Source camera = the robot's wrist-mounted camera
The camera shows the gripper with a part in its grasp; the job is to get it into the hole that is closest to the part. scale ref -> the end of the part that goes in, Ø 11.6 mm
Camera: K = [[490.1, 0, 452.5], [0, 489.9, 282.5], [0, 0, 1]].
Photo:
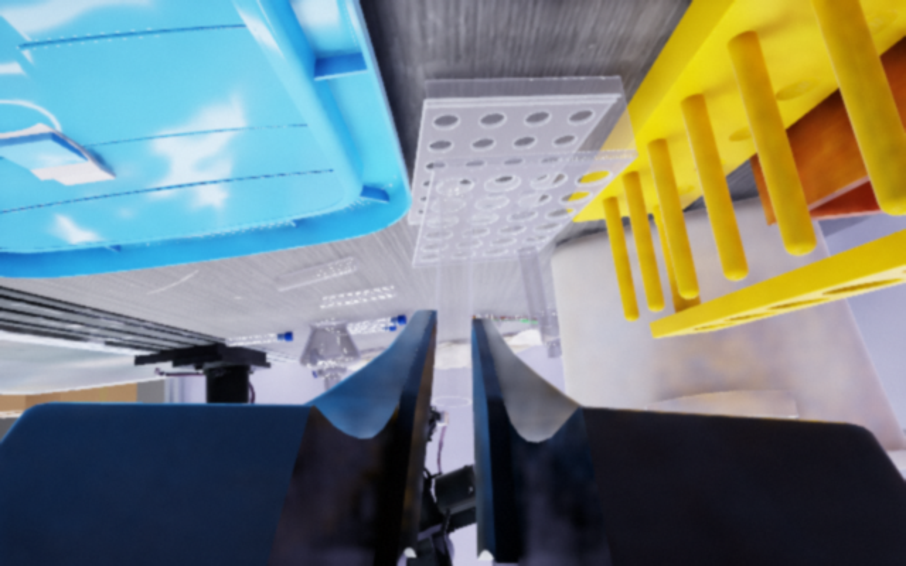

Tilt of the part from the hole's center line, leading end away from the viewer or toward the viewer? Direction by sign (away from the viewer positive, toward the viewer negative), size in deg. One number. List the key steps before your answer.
If it were straight, the part would be seen about 67° from end-on
It's seen about 51° from end-on
Its tail end leans 67 - 51 = 16° toward the viewer, so its leading end points away from the viewer
Final answer: 16

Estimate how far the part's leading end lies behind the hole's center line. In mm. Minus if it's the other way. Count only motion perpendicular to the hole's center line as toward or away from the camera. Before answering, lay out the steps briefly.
Leading end at [456, 188], hole at [455, 187]
Gap along the axis ≈ 3.0 mm
Pushed straight in, it lands at [455, 180]
Its miss has a component of 6.6 px toward the viewer
Scale that way ≈ 1.11 px/mm
Offset = 6.6 / 1.11 = 5.9 mm
Final answer: -5.9

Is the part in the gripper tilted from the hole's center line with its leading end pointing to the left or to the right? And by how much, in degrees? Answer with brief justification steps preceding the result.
Leading end at [456, 188]
50 mm back along its center line: [453, 313]
If it were straight, that would be at [474, 323]
The difference has a component of 18.9 px to the left
At about 3.04 px/mm, that's 18.9 / 3.04 = 6.2 mm
Its tail end leans asin(6.2 / 50) = 7° that way, so its leading end points to the right
Final answer: Right, 7°

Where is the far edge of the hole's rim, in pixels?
[455, 194]

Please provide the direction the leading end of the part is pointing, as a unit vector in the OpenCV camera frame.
[0.02, -0.88, 0.47]

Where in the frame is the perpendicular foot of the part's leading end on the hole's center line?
[456, 194]
